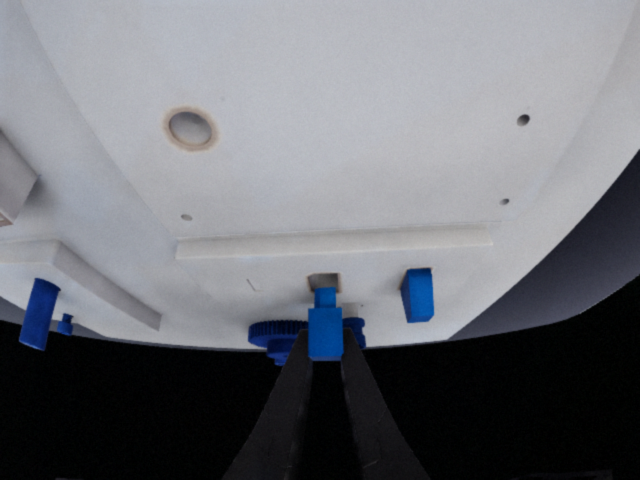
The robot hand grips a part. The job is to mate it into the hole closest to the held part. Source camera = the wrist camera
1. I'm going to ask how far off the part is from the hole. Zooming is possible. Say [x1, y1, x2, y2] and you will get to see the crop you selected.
[260, 230, 420, 390]
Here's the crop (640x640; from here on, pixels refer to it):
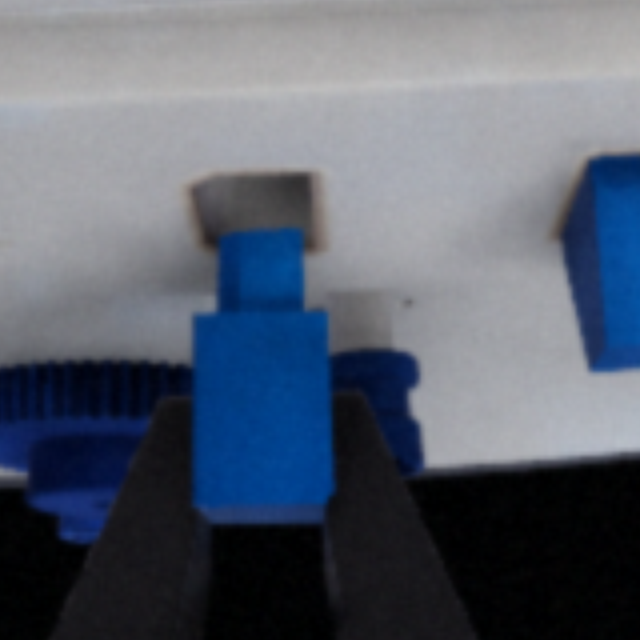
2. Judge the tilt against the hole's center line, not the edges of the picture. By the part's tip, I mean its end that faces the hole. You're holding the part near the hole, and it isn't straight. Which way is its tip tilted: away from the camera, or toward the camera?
toward
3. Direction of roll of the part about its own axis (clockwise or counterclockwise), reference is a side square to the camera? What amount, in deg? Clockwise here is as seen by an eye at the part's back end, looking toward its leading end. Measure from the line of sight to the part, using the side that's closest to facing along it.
1° clockwise
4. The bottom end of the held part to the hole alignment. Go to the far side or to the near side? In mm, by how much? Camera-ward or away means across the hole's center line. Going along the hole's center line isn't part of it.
0 mm
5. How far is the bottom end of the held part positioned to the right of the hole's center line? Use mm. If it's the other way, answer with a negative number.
0
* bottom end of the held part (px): (259, 255)
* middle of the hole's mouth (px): (255, 216)
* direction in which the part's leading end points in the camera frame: [-0.01, -0.89, 0.45]
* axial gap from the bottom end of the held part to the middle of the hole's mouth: 4 mm
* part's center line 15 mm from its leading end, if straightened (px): (262, 401)
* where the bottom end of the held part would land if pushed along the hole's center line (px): (258, 218)
